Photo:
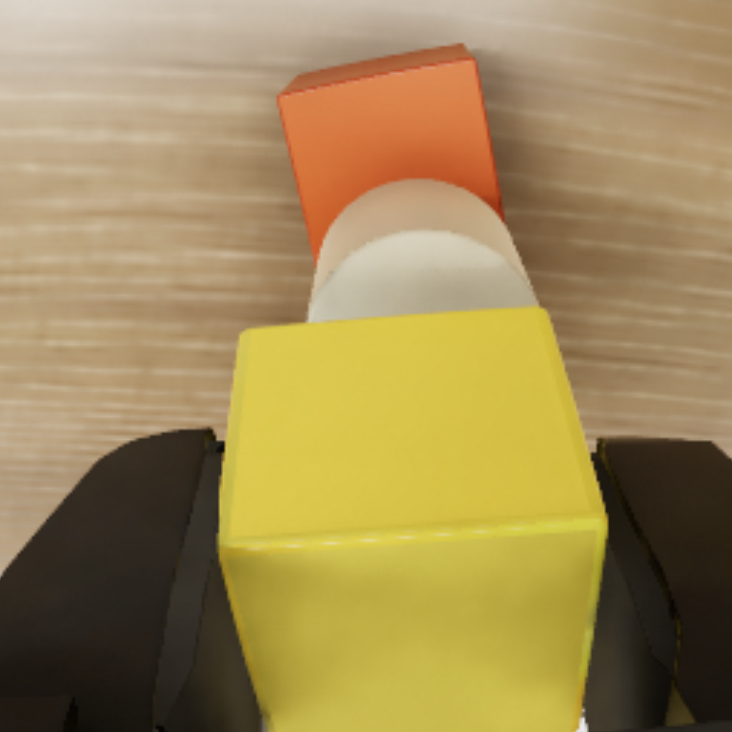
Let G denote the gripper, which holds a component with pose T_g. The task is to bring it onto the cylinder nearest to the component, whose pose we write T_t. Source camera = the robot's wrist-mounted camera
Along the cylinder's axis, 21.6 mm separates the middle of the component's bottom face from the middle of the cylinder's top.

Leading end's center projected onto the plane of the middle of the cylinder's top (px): x=399, y=353
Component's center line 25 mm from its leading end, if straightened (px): x=405, y=569
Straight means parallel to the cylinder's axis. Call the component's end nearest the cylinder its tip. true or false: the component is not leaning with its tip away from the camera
true
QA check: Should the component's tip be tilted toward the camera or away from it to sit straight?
The tip should be tilted 13° away from the camera.
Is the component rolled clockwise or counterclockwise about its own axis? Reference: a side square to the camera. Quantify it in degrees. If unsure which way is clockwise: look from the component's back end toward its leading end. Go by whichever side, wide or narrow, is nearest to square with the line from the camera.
0 deg
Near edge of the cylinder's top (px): x=418, y=229
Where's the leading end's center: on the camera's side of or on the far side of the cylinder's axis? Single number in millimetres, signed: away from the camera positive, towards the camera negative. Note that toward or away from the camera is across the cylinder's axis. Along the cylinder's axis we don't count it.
+0.5
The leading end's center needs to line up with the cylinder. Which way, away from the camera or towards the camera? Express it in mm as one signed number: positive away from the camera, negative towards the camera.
-0.5
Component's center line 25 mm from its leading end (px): x=415, y=619
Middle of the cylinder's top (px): x=424, y=347
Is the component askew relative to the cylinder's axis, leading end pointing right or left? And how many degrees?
Left, 1 deg
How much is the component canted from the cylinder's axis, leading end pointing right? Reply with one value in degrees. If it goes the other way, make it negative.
-1
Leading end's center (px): x=401, y=431
